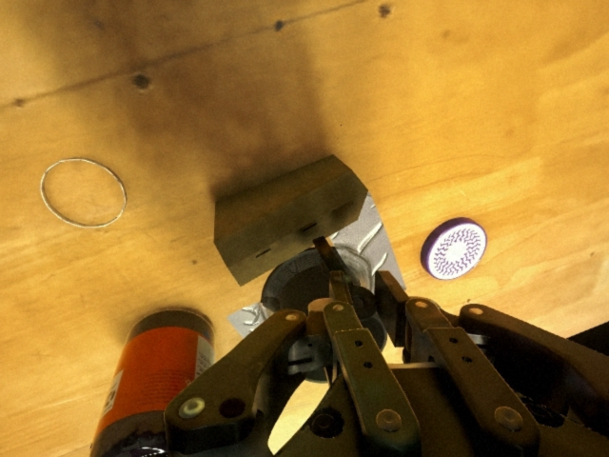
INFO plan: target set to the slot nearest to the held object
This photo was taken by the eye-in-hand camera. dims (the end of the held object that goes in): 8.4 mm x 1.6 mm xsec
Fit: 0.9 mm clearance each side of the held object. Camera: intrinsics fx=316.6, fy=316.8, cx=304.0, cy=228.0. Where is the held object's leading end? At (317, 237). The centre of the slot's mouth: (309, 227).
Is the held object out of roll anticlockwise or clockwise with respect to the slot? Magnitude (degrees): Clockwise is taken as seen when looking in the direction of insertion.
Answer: Can't tell exactly from this view: somewhere between 27° clockwise and 8° anticlockwise. A closer look or another angle would help.

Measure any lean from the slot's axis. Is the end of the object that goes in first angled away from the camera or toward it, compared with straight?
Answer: away

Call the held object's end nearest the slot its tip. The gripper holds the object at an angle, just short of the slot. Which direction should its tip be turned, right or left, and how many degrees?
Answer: Left, 2 degrees

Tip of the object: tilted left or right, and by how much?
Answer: Right by 2°
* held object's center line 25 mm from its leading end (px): (337, 269)
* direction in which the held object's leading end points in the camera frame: [-0.43, -0.72, 0.54]
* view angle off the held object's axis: 60°
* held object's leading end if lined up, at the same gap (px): (316, 237)
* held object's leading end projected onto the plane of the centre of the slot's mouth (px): (311, 227)
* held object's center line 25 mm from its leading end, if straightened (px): (340, 271)
